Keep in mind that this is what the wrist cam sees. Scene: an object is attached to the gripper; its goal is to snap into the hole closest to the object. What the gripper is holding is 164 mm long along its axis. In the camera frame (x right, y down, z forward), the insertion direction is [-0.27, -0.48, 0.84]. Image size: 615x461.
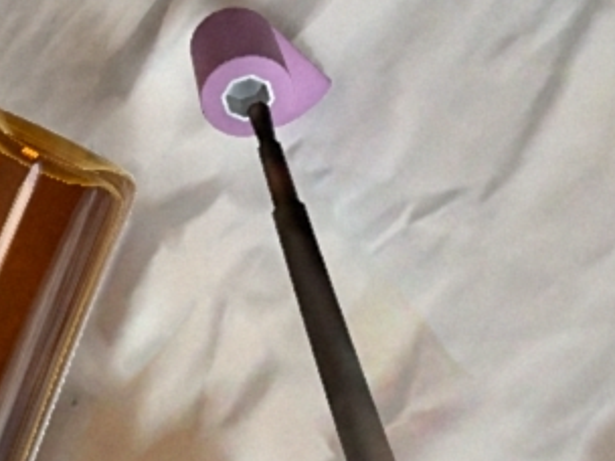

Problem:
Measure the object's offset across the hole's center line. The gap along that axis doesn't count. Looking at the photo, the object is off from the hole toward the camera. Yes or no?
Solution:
No

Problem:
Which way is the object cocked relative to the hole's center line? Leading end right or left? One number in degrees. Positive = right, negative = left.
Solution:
0

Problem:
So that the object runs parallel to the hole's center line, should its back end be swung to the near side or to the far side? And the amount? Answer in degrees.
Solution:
0°

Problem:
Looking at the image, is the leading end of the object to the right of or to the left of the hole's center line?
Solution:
right

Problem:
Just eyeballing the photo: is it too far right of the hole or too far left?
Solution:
It's too far right.

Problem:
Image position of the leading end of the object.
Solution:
(258, 109)

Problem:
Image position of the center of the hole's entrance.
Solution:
(248, 98)

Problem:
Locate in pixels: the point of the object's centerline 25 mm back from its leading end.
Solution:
(273, 160)

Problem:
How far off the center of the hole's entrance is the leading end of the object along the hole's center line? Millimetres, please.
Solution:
4 mm

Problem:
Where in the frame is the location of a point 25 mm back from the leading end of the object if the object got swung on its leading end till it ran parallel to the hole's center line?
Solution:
(274, 161)

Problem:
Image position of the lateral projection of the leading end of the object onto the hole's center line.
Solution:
(250, 105)

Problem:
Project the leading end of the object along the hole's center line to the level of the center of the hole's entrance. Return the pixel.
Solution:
(255, 102)
